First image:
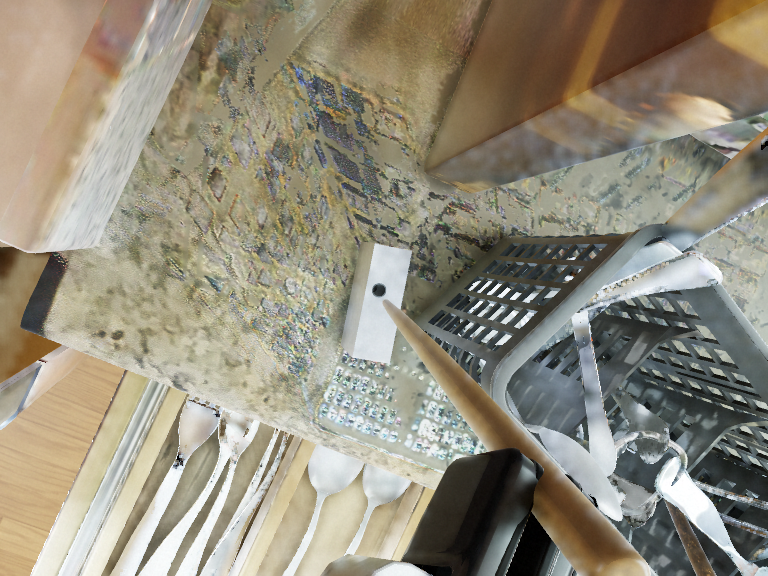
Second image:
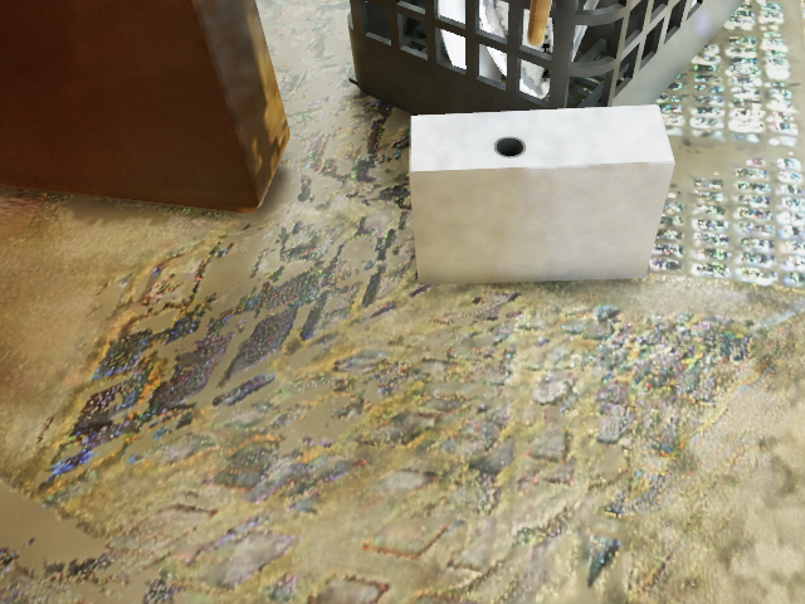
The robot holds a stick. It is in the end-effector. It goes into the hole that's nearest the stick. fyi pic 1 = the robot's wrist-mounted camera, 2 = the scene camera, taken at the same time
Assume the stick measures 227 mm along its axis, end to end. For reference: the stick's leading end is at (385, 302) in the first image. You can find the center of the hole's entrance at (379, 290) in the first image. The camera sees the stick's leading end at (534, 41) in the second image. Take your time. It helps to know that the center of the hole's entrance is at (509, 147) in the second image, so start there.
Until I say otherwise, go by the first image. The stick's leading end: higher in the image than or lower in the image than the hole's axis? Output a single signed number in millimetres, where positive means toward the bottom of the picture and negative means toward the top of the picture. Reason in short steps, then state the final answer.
Leading end at (385, 302), hole at (379, 290)
Gap along the axis ≈ 28.2 mm
Pushed straight in, it lands at (373, 296)
Its miss has a component of 6.4 px toward the bottom of the picture
Scale that way ≈ 2.04 px/mm
Offset = 6.4 / 2.04 = 3.1 mm
So: 3.1
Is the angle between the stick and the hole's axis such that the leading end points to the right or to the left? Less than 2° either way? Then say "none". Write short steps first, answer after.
Leading end at (385, 302)
50 mm back along its center line: (403, 323)
If it were straight, that would be at (413, 315)
The difference has a component of 9.6 px to the left
At about 2.57 px/mm, that's 9.6 / 2.57 = 3.7 mm
Its back end leans asin(3.7 / 50) = 4° that way, so its leading end points to the right
So: right
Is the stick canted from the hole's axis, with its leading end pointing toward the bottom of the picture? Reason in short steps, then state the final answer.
Leading end at (385, 302)
50 mm back along its center line: (403, 323)
If it were straight, that would be at (413, 315)
The difference has a component of 7.9 px toward the bottom of the picture
At about 2.62 px/mm, that's 7.9 / 2.62 = 3.0 mm
Its back end leans asin(3.0 / 50) = 3° that way, so its leading end points toward the top of the picture
So: no
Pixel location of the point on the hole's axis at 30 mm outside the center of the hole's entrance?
(392, 295)
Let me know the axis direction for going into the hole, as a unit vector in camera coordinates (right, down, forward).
[-0.21, -0.08, 0.98]
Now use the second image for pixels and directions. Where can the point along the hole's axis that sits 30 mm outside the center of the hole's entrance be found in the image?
(515, 27)
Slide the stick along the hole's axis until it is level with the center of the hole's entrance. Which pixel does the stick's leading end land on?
(527, 152)
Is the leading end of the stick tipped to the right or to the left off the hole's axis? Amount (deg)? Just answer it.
left, 5°
